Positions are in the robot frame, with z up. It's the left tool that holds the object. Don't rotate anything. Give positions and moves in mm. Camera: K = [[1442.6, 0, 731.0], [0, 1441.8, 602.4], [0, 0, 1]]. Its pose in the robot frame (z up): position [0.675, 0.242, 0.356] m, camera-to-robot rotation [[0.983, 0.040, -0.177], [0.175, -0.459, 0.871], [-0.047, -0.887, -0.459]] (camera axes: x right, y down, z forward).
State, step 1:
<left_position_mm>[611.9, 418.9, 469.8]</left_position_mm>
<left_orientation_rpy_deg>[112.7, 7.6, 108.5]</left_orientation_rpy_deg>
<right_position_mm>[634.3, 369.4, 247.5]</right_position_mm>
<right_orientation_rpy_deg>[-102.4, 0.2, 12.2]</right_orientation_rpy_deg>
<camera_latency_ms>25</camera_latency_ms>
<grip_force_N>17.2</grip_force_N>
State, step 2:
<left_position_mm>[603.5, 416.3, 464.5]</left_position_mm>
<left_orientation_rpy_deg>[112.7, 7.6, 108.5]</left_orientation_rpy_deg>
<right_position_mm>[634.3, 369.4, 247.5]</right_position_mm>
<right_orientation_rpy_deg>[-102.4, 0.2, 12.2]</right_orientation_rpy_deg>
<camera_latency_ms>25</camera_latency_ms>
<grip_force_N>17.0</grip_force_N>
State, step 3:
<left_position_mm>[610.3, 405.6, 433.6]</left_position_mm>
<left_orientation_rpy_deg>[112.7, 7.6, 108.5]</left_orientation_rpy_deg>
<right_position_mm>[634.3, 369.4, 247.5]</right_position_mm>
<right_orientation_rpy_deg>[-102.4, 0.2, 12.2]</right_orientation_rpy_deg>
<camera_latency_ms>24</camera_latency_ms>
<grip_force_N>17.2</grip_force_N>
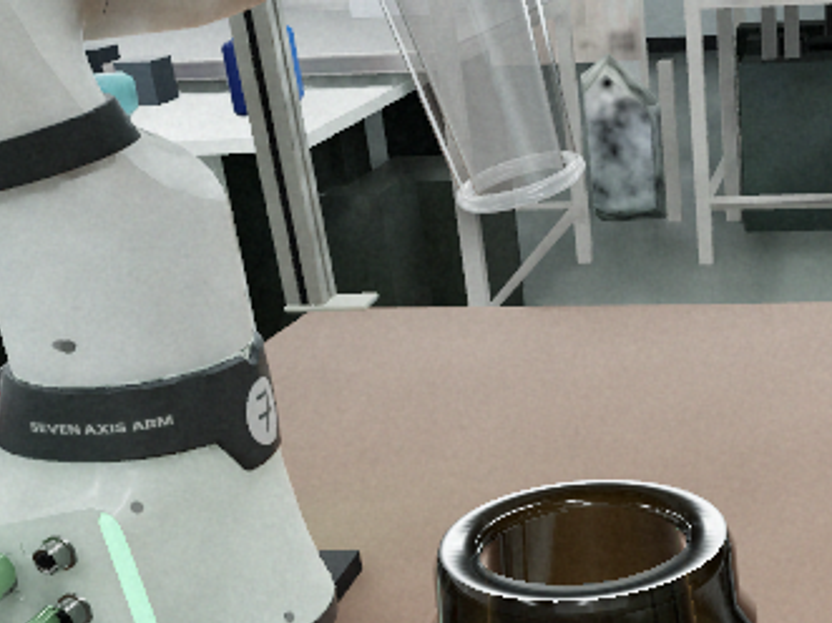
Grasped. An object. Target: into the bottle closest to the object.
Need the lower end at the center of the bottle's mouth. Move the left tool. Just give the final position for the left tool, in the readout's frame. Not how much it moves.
[615.6, 396.4, 402.7]
